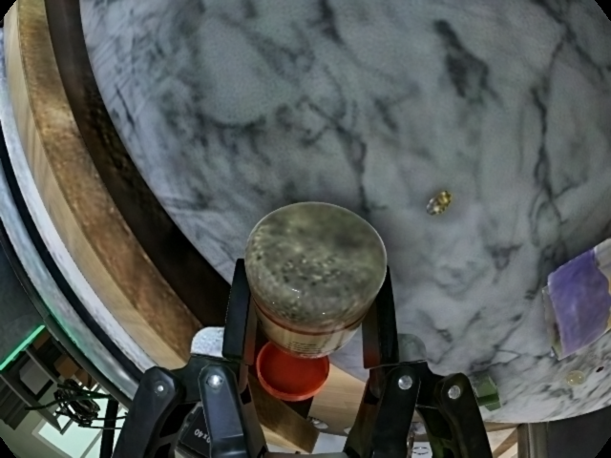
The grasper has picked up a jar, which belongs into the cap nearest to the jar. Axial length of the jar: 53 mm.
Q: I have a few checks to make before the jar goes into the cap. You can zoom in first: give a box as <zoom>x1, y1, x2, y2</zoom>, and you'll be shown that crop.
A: <zoom>190, 188, 460, 458</zoom>
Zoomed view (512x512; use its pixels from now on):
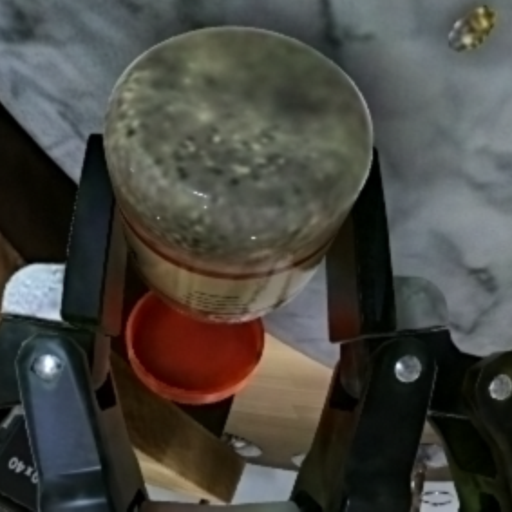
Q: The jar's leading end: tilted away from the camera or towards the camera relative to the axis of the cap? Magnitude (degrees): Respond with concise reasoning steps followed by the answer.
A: Leading end at (222, 248)
50 mm back along its center line: (242, 113)
If it were straight, that would be at (240, 74)
The difference has a component of 33.8 px towards the camera
At about 3.29 px/mm, that's 33.8 / 3.29 = 10.3 mm
Its back end leans asin(10.3 / 50) = 12° that way, so its leading end points away from the camera
=> Away, 12°
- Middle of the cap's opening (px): (195, 332)
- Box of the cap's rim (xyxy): [130, 281, 260, 390]
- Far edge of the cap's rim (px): (200, 280)
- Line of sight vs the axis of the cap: 27°
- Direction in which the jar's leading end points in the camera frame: [-0.06, 0.71, 0.70]
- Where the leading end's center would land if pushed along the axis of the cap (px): (212, 329)
